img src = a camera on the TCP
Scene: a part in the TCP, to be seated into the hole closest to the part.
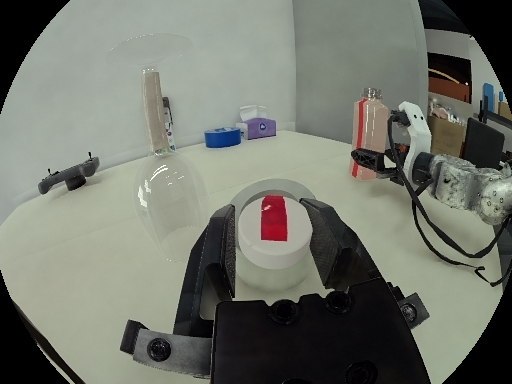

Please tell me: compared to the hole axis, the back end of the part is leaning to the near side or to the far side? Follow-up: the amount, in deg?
1° to the far side
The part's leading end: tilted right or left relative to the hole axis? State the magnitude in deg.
12° left
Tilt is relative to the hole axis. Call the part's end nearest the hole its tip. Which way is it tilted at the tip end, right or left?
left
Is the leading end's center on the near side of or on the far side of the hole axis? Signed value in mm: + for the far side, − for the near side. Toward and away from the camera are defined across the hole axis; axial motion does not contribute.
-23.4
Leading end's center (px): [274, 236]
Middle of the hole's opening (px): [269, 211]
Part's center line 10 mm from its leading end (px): [275, 226]
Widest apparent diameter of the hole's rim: 62 px
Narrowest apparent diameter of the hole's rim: 48 px
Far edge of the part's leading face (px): [267, 210]
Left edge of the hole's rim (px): [240, 220]
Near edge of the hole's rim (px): [277, 237]
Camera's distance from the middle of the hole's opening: 12.3 cm
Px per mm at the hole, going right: 1.5
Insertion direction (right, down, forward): [0.22, 0.68, 0.70]
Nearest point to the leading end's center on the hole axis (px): [267, 205]
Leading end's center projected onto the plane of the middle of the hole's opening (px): [276, 242]
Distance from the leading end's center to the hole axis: 23.5 mm
